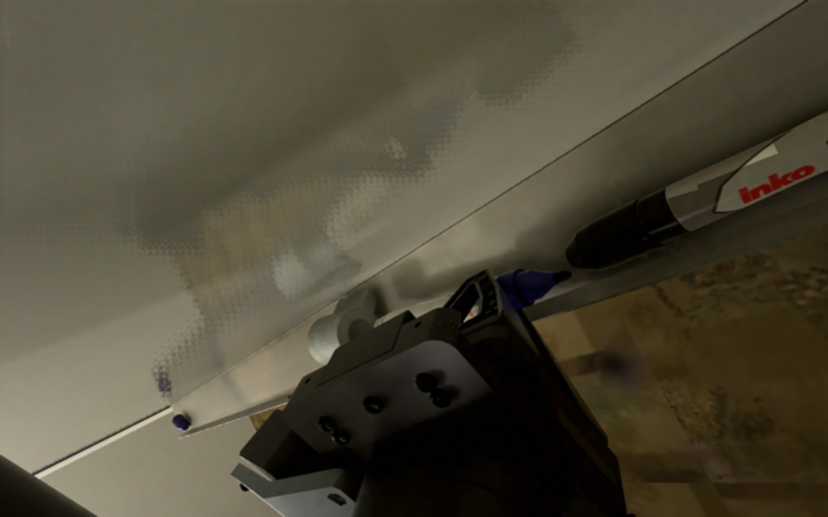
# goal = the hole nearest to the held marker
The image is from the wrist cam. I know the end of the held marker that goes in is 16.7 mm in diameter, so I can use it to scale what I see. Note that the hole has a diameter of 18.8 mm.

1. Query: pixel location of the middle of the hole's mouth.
(361, 333)
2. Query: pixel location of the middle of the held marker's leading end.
(382, 329)
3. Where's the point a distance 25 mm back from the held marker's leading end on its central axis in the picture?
(409, 321)
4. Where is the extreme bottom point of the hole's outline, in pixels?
(364, 348)
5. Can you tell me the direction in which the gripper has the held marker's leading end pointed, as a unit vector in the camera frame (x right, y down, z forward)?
[-0.65, 0.29, 0.70]
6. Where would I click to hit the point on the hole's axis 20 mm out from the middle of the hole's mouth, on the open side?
(379, 329)
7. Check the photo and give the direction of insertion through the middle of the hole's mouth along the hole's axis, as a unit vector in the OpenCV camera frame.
[-0.64, 0.24, 0.73]
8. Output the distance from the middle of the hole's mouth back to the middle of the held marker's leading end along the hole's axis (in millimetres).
16.4
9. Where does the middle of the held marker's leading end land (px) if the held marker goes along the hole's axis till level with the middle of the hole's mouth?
(367, 332)
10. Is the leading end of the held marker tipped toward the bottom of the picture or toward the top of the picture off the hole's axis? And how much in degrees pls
3° down
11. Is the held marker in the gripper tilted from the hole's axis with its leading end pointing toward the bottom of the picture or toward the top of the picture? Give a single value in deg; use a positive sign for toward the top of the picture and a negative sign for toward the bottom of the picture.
-3
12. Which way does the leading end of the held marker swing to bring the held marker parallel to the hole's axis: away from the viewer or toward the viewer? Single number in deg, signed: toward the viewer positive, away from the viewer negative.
-2
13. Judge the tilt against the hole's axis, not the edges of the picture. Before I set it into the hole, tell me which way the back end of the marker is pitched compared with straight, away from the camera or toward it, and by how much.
Away from the camera by 2°
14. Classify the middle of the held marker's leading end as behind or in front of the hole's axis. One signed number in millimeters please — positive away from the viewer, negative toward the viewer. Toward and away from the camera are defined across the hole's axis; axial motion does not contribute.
4.9
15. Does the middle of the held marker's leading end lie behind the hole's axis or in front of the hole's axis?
behind
